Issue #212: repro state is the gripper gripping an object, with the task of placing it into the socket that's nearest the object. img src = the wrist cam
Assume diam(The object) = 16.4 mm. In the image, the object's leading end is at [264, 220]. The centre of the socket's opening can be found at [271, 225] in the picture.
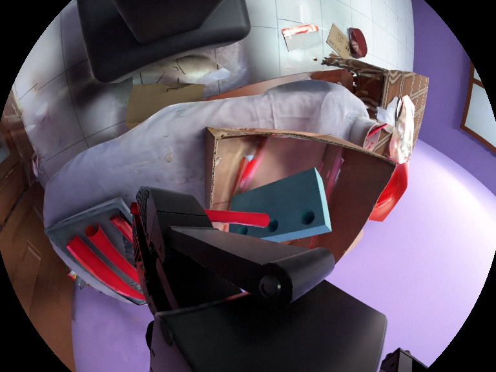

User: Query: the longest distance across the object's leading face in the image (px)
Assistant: 15 px
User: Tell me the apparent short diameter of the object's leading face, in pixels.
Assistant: 10 px
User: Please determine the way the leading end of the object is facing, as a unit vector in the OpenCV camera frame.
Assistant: [0.76, 0.17, 0.62]
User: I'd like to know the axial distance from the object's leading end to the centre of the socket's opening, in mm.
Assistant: 20.4 mm
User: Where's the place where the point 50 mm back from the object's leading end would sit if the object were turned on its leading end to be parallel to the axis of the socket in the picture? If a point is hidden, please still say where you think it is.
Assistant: [235, 204]
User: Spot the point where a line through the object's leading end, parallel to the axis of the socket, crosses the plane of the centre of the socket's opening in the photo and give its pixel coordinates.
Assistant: [273, 225]
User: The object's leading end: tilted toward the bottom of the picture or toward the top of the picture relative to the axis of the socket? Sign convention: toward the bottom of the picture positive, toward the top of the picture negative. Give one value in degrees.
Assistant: -18
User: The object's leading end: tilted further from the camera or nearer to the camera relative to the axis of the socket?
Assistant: Nearer
